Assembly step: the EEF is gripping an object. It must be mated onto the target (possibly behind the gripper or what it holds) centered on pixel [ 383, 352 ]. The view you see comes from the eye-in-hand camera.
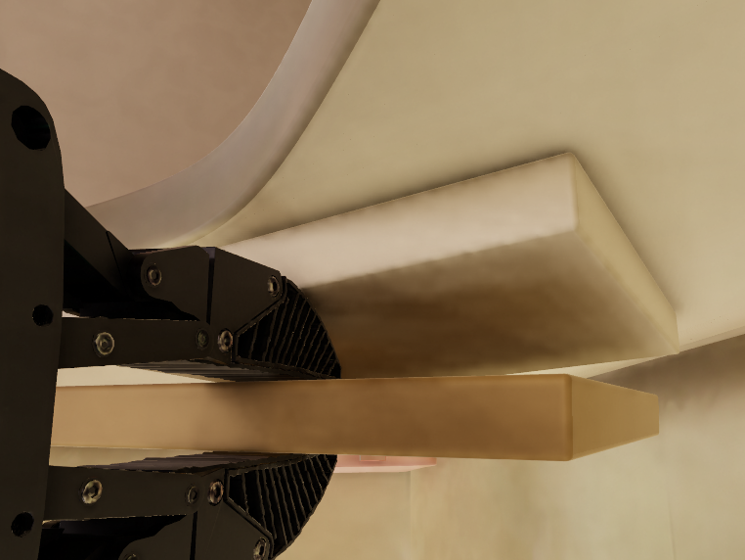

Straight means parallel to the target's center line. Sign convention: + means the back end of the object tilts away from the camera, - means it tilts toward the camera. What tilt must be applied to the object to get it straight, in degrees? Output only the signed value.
-7
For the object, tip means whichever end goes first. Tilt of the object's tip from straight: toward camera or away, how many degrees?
Toward, 7°
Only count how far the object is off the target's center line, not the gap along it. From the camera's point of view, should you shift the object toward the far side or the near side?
The far side
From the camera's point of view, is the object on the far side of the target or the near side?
The near side
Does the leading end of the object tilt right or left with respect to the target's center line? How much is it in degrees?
1° right
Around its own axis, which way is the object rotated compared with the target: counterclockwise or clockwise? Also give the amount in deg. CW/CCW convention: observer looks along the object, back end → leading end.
3° clockwise
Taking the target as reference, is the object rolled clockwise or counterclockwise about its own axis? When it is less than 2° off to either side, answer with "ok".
clockwise
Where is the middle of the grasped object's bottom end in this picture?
(362, 391)
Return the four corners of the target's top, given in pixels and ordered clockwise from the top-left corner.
(17, 349), (578, 227), (681, 354), (311, 399)
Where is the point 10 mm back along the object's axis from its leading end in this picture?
(362, 417)
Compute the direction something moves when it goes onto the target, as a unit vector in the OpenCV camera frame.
[-0.04, -0.97, 0.24]
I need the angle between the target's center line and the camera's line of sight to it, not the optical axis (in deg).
77
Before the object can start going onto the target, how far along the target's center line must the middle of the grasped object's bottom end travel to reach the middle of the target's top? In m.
0.0178 m
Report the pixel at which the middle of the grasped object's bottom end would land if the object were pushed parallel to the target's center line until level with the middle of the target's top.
(363, 347)
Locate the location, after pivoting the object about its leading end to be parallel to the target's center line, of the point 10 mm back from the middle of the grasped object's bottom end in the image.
(362, 417)
